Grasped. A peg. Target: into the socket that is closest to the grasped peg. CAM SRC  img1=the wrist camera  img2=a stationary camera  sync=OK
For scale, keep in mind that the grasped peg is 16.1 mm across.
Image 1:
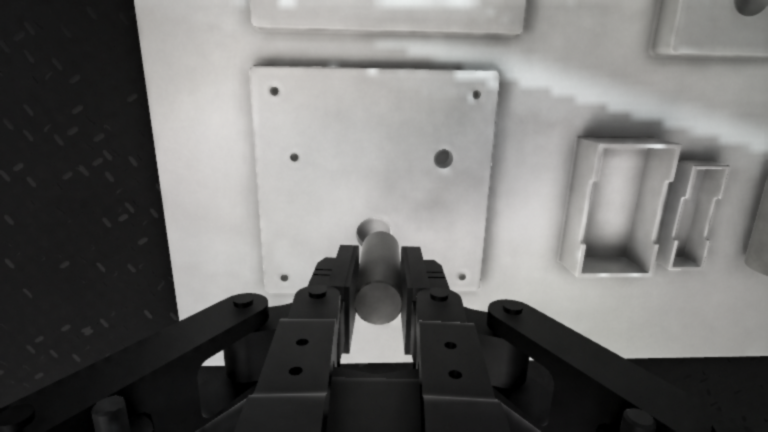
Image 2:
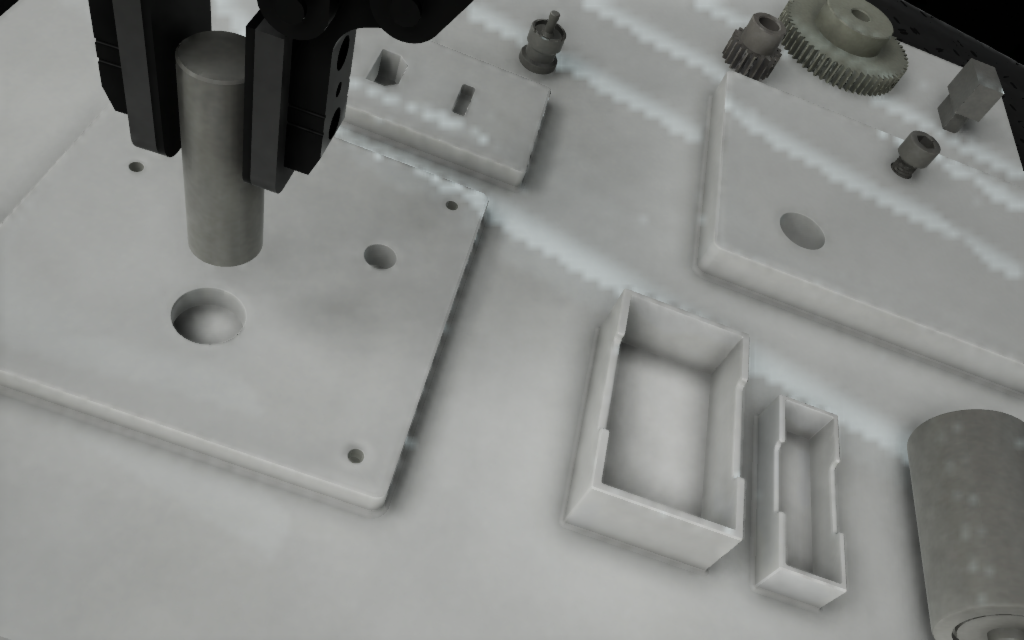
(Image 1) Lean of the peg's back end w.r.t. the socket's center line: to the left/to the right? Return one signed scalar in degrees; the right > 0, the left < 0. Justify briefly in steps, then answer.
Leading end at (380, 248)
30 mm back along its center line: (379, 277)
If it were straight, that would be at (384, 278)
The difference has a component of 4.9 px to the left
At about 2.72 px/mm, that's 4.9 / 2.72 = 1.8 mm
Its back end leans asin(1.8 / 30) = 3° that way, so its leading end points to the right
Final answer: -3
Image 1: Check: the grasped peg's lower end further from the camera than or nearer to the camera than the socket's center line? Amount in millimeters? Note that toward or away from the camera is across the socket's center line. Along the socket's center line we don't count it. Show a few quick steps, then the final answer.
Image 1: leading end at (380, 248), socket at (373, 234)
Image 2: leading end at (225, 241), socket at (208, 315)
Let g be the gap along the axis, d the offset away from image 1's camera, and s the offset to the right in image 1
s ≈ 2.3 mm
In image 1 it looks 6.3 mm out along the axis: 0.35 g + 0.94 d - 0.01 s = 6.3
In image 2 it looks 16.7 mm out along the axis: 0.6 g - 0.77 d - 0.22 s = 16.7
Solving: g = 25.2 mm, d = -2.7 mm
Final answer: Nearer, 2.7 mm
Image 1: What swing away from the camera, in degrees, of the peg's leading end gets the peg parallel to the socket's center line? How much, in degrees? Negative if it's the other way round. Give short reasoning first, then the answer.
Leading end at (380, 248)
30 mm back along its center line: (379, 277)
If it were straight, that would be at (384, 278)
The difference has a component of 1.4 px nearer to the camera
At about 2.46 px/mm, that's 1.4 / 2.46 = 0.6 mm
Its back end leans asin(0.6 / 30) = 1° that way, so its leading end points further from the camera
Final answer: -1
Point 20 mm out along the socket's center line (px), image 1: (375, 249)
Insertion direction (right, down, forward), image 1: [-0.05, -0.30, 0.95]
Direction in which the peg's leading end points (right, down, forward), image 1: [0.01, -0.29, 0.96]
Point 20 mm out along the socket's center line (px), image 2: (211, 262)
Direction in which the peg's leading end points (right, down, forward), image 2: [-0.23, 0.62, 0.75]
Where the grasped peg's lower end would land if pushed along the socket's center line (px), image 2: (221, 309)
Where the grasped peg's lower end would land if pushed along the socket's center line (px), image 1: (378, 228)
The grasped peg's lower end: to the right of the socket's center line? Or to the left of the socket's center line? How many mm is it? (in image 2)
Right, 2.9 mm
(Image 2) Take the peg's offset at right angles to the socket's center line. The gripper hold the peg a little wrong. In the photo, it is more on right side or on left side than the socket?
Right side
